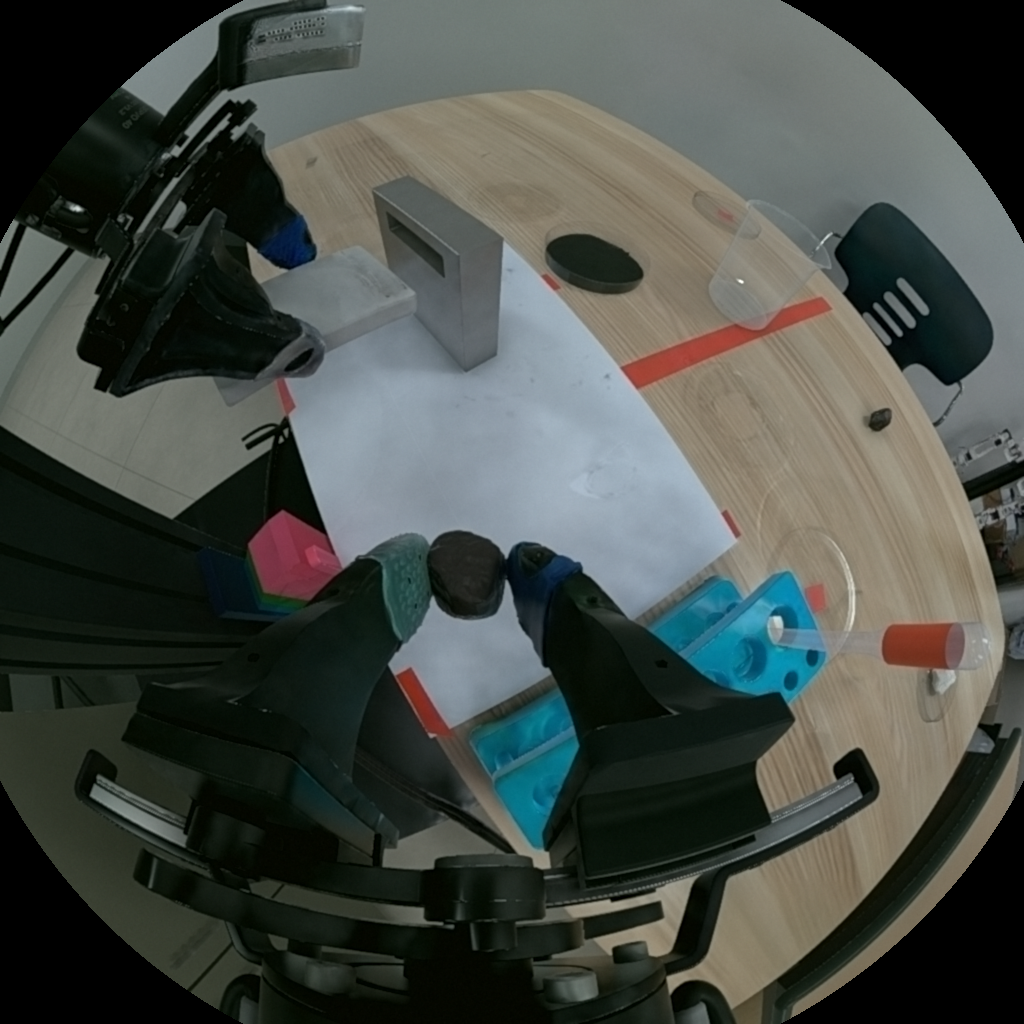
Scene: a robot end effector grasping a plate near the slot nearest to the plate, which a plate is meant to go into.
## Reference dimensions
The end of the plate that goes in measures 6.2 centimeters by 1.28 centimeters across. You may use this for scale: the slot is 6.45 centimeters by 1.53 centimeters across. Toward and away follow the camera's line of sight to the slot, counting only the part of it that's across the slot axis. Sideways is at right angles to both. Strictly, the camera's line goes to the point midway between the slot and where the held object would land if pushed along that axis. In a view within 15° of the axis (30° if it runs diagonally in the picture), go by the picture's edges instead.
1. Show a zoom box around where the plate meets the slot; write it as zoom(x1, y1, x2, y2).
zoom(250, 60, 550, 360)
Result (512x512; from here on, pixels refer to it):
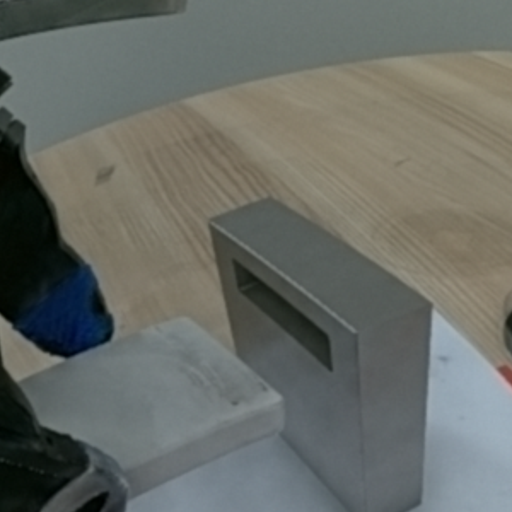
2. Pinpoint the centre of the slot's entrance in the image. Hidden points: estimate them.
[278, 309]
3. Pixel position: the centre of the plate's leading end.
[234, 367]
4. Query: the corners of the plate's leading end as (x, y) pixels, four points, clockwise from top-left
[189, 313], [289, 398], [286, 431], [189, 343]
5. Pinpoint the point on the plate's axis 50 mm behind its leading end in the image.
[87, 426]
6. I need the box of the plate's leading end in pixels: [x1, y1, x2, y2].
[189, 313, 289, 431]
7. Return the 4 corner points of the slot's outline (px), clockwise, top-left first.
[231, 256], [329, 335], [333, 374], [238, 290]
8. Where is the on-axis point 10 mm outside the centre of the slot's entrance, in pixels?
[250, 322]
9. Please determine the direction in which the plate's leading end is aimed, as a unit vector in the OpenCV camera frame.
[0.71, -0.55, 0.43]
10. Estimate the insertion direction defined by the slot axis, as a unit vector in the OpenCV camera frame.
[0.79, -0.57, 0.21]
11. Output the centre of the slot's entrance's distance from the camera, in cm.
23.4 cm
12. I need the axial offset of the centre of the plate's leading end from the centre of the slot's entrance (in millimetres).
21.1 mm
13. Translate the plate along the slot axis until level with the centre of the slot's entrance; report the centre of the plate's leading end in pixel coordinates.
[292, 339]
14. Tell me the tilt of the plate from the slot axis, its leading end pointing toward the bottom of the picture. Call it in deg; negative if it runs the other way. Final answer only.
7.0
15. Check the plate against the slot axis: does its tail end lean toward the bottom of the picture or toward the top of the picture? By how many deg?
Up, 7.0°
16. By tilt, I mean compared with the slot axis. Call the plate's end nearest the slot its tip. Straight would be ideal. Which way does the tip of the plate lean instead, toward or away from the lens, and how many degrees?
Away from the lens, 10.9°
